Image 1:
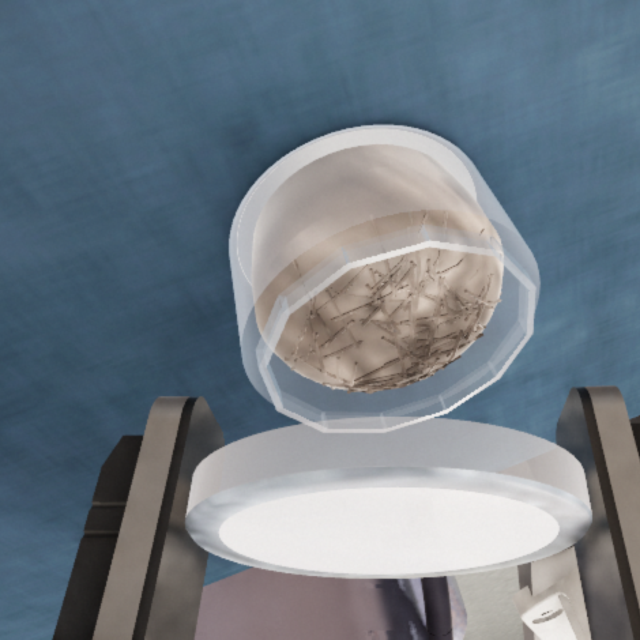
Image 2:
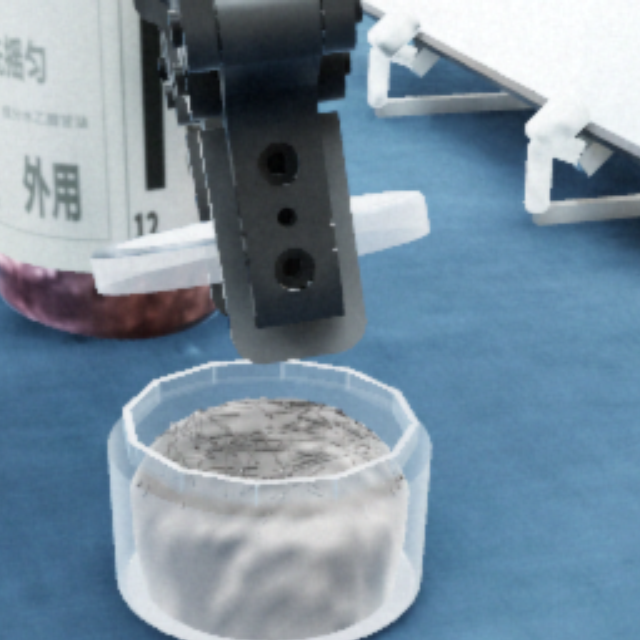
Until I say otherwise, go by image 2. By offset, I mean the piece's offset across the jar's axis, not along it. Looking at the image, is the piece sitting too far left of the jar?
Yes

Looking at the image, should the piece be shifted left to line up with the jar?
No

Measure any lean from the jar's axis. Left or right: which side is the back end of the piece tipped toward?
Left

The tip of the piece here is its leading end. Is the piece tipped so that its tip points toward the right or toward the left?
Its tip points toward the right.

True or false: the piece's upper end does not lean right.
true

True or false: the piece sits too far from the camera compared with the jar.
True

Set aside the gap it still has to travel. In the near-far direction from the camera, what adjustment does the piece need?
Move it nearer the camera.

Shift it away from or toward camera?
Toward

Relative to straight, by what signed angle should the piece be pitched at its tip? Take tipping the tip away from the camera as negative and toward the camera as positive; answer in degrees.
-14.5°
